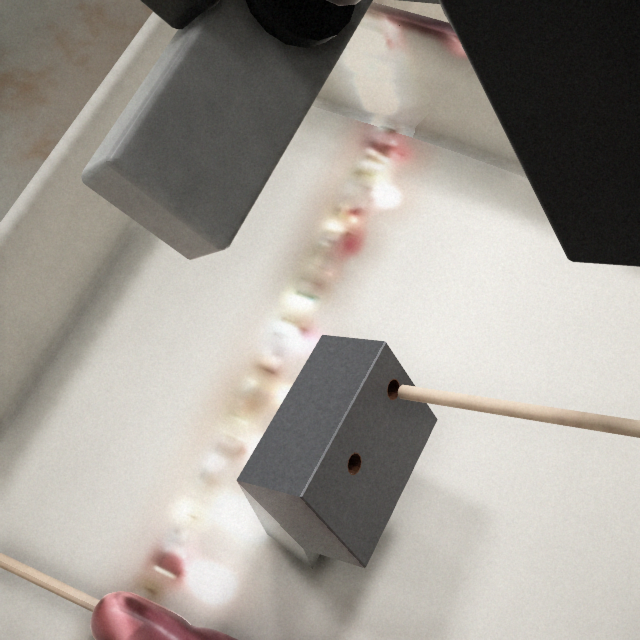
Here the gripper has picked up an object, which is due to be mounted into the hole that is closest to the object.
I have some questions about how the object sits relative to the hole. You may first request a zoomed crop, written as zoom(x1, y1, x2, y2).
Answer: zoom(350, 320, 460, 430)
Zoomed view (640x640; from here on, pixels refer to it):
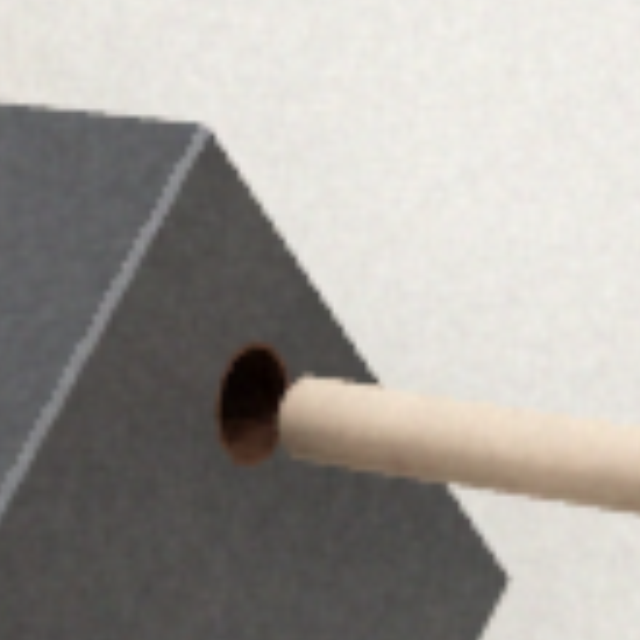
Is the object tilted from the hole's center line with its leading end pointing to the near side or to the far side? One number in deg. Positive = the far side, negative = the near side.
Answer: -1
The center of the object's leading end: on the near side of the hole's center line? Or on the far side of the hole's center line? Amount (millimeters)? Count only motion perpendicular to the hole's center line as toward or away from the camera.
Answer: far side, 2.2 mm
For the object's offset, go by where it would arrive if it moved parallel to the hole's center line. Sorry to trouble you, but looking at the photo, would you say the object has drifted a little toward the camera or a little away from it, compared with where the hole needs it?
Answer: away
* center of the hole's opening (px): (253,403)
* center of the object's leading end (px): (296,417)
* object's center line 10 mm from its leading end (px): (469,445)
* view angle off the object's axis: 56 degrees
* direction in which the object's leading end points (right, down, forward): [-0.76, -0.08, 0.64]
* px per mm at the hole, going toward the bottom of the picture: 20.6
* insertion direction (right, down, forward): [-0.76, -0.07, 0.65]
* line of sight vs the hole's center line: 55 degrees
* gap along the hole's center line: 1.1 mm
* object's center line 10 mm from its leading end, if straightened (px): (469,442)
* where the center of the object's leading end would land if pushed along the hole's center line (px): (277,414)
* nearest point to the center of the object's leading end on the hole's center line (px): (272,406)
